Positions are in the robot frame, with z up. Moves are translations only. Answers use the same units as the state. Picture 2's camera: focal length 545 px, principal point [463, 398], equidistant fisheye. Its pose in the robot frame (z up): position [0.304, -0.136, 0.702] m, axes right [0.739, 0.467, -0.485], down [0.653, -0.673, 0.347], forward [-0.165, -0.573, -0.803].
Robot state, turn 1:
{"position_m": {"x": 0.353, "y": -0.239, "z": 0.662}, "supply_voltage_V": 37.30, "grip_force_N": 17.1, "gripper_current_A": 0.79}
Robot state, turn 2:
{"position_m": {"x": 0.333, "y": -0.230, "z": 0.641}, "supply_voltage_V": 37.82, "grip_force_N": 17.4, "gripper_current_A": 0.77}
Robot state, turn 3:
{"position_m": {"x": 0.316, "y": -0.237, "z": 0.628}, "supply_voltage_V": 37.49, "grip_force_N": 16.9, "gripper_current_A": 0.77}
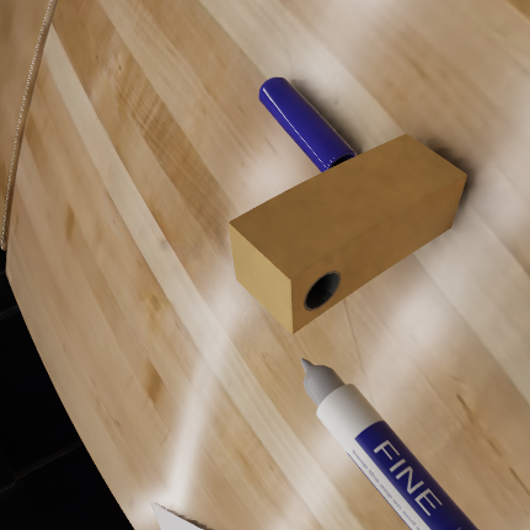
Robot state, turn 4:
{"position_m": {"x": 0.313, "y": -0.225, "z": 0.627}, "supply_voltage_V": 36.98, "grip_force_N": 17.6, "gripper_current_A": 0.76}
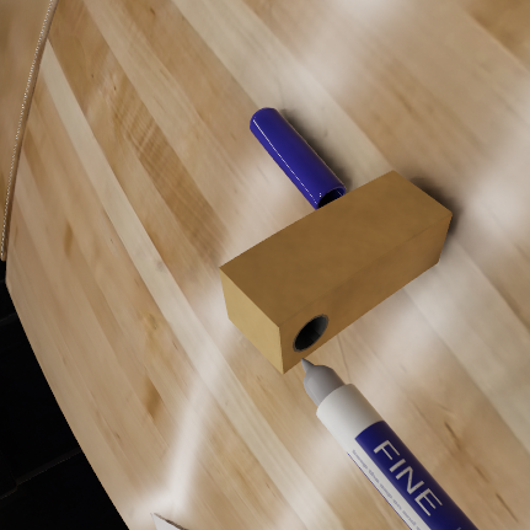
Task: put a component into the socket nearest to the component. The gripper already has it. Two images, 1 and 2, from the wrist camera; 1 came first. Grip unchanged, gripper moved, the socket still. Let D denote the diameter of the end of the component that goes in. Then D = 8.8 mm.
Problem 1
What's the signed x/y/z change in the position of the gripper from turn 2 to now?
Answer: {"x": -0.020, "y": 0.005, "z": -0.014}
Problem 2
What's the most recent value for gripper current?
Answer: 0.76 A
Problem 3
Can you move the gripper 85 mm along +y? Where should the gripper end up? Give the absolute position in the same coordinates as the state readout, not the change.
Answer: {"x": 0.313, "y": -0.140, "z": 0.627}
